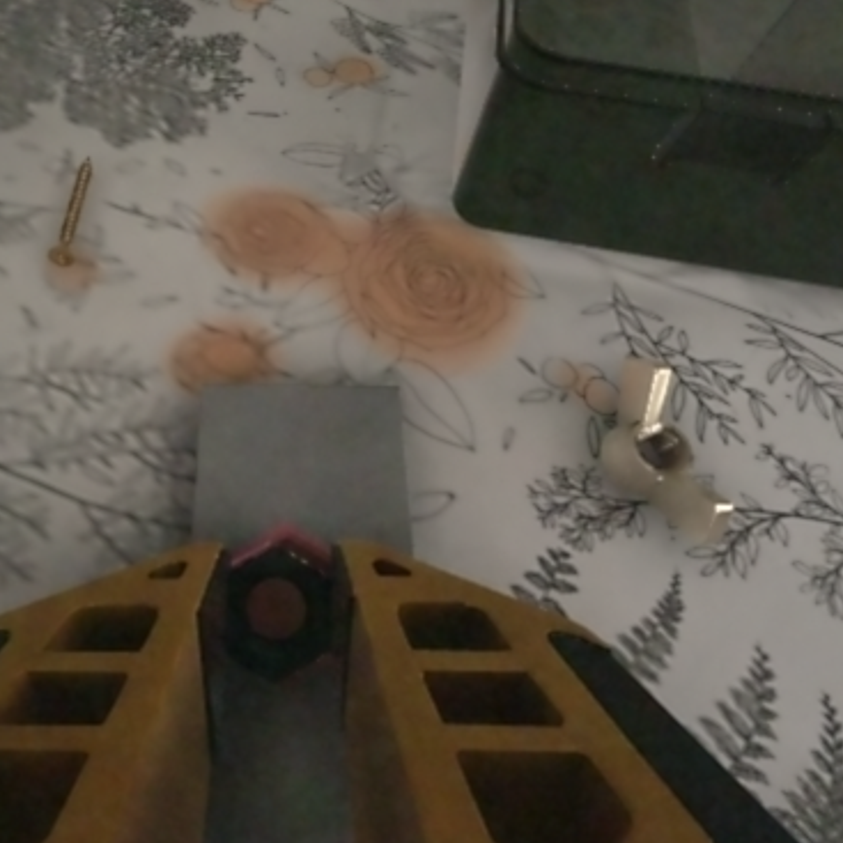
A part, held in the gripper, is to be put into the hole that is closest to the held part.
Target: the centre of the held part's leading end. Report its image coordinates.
(276, 606)
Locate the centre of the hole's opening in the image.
(286, 600)
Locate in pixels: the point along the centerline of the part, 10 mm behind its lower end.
(275, 613)
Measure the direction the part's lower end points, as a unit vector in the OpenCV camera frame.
[0.01, 0.26, 0.96]
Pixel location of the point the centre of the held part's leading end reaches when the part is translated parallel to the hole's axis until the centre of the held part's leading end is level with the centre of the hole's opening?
(276, 608)
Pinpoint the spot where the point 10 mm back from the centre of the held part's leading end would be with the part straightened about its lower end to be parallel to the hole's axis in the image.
(278, 601)
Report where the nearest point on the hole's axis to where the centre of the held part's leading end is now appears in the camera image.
(287, 598)
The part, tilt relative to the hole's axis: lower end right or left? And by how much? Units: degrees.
Right, 2.3°
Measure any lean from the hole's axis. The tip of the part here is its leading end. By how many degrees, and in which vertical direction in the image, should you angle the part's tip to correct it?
9.8° down
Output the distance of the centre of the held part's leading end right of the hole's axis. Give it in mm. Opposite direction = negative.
-1.9
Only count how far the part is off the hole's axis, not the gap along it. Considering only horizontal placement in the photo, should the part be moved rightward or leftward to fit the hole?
It should be moved rightward.
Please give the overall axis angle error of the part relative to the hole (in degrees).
10.1°
